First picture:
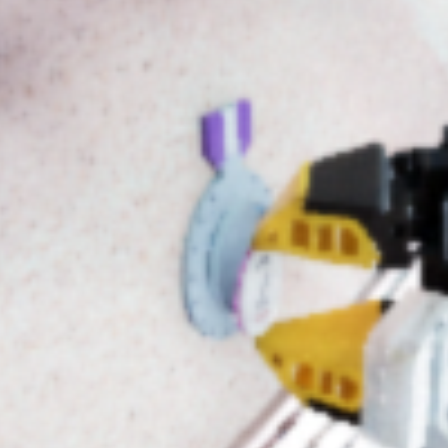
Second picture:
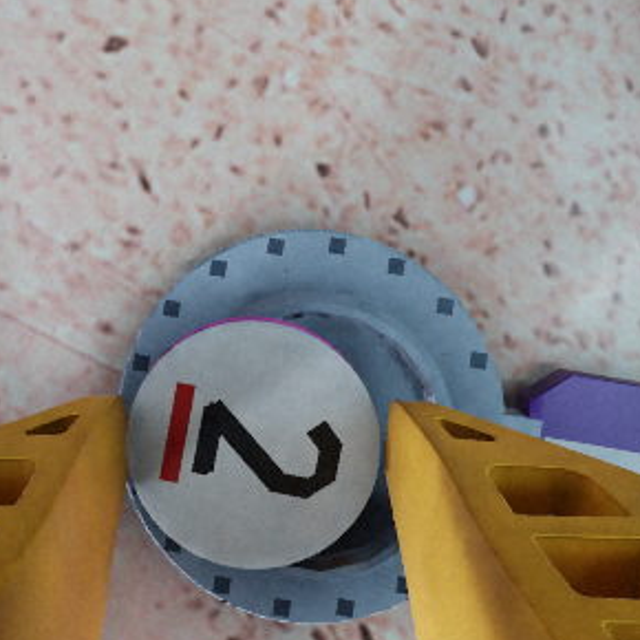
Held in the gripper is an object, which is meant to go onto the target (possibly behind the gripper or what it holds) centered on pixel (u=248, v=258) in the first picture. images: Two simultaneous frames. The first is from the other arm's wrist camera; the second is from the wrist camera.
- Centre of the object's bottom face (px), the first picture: (256, 286)
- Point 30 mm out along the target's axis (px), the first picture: (301, 271)
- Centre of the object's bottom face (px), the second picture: (252, 436)
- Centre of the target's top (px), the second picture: (315, 439)
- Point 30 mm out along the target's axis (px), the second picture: (346, 533)
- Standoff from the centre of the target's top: 5.1 mm
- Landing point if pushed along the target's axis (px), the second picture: (251, 425)
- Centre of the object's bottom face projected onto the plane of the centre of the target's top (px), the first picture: (247, 284)
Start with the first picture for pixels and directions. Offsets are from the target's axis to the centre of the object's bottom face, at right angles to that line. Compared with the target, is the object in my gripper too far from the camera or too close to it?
It's too far from the camera.
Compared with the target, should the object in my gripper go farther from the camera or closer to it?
It should go closer to the camera.
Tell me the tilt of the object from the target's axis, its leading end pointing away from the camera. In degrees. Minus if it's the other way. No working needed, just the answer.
-5
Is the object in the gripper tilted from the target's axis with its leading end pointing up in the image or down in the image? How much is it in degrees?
3° down
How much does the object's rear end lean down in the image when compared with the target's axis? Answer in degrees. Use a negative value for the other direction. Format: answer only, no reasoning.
-3
